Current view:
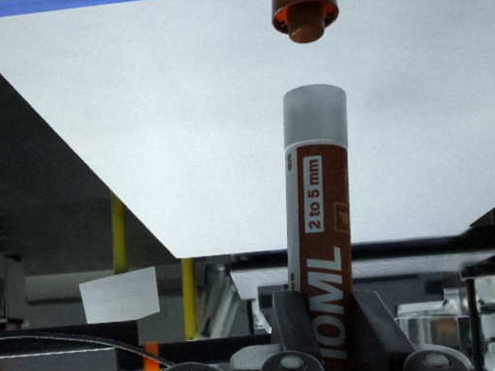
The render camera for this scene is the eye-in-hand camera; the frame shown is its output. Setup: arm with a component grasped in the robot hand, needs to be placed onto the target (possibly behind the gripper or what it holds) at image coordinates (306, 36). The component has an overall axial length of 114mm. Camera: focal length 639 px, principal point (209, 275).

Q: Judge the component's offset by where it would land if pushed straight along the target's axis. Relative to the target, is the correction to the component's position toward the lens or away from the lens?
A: Toward the lens
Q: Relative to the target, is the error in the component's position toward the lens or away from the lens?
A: Away from the lens
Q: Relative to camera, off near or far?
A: Far
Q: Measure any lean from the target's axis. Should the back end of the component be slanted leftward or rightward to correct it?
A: It should be slanted rightward.
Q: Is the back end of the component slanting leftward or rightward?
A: It slants leftward.
